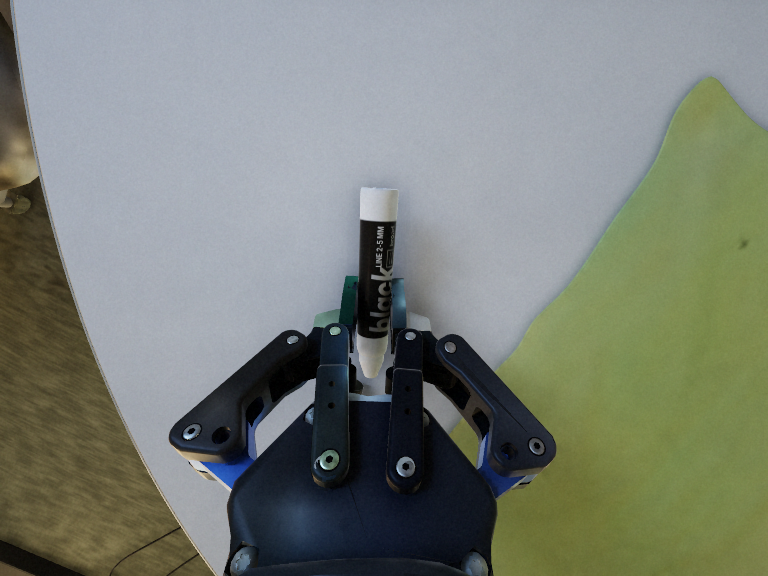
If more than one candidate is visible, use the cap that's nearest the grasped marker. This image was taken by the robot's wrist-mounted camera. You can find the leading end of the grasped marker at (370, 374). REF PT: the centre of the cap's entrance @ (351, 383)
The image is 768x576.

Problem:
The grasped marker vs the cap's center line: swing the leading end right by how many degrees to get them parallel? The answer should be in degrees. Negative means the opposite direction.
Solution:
-13

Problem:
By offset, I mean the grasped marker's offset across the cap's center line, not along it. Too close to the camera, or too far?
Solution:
Too close.

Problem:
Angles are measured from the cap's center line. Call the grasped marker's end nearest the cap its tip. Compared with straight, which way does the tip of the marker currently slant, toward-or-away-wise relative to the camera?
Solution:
Away from the camera

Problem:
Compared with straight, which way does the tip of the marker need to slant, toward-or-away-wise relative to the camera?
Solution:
Toward the camera

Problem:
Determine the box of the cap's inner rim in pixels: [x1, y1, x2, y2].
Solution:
[340, 377, 362, 390]

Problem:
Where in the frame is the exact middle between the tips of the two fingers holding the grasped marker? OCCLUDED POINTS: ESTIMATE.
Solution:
(374, 291)

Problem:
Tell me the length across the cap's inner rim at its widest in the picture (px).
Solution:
23

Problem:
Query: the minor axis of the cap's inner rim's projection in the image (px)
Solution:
11

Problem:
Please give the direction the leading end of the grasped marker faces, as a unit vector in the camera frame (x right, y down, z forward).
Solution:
[-0.05, 0.95, 0.31]

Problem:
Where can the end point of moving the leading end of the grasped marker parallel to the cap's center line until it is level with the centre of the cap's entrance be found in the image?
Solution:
(364, 392)
